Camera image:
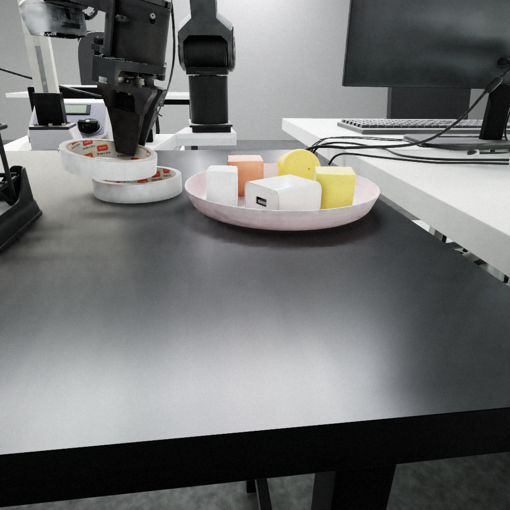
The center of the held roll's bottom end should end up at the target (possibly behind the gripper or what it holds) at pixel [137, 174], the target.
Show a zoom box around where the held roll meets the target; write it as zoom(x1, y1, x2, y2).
zoom(0, 0, 260, 260)
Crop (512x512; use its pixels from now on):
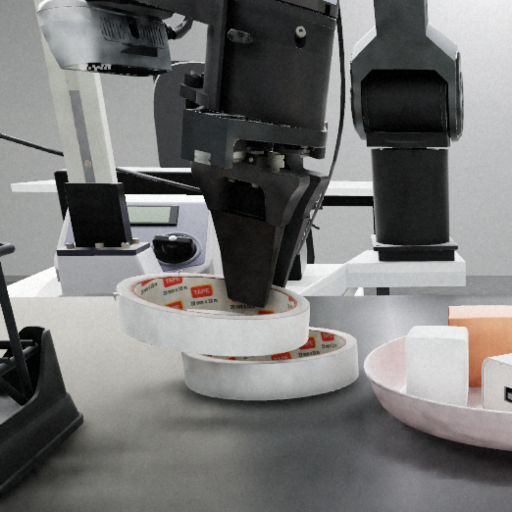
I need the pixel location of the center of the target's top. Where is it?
[270, 342]
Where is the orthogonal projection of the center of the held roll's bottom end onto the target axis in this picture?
[269, 325]
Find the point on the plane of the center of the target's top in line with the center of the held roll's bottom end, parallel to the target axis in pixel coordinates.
[219, 347]
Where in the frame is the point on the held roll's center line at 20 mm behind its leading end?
[216, 290]
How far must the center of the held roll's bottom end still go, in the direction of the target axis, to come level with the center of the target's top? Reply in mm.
9.3 mm
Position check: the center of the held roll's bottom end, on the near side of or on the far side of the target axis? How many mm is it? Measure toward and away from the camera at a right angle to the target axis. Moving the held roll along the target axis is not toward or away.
Can't tell exactly from this view: probably between 11.0 mm to the near side and 0.0 mm. A closer look or another angle would help.
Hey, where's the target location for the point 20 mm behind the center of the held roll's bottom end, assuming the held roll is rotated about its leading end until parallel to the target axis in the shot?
[211, 289]
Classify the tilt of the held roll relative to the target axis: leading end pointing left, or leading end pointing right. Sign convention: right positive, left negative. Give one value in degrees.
-7
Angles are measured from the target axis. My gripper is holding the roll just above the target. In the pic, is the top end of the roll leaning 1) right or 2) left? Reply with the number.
1
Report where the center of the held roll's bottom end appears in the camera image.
[216, 329]
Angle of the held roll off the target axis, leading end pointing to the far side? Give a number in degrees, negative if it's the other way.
4
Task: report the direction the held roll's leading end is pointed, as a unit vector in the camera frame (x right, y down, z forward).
[-0.16, 0.89, 0.42]
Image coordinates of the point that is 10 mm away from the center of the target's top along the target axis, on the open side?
[269, 324]
